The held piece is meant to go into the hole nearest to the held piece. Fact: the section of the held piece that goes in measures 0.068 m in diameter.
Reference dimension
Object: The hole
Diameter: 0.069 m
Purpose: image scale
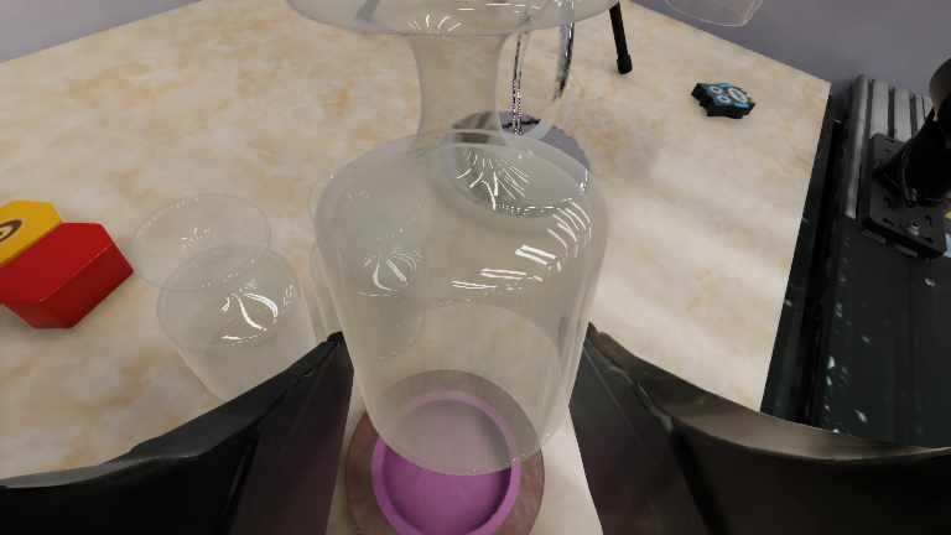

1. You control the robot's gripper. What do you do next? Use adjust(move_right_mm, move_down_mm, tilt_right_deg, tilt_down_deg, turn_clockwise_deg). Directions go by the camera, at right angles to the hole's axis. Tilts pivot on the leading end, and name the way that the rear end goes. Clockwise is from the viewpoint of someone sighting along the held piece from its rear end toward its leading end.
adjust(4.9, -0.1, 9, 11, 0)
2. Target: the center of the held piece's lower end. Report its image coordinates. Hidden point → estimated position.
[467, 373]
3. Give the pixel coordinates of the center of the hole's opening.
[447, 462]
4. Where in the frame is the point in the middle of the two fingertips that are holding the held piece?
[464, 315]
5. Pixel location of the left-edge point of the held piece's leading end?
[365, 376]
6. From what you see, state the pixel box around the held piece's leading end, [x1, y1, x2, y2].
[364, 300, 571, 475]
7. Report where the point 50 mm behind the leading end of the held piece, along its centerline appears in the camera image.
[464, 258]
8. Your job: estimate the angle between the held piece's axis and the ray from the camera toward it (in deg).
36°
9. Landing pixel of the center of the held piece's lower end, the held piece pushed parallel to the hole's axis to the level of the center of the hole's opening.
[438, 462]
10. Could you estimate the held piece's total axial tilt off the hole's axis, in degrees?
14°
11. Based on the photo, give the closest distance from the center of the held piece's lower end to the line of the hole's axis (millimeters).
4.9 mm
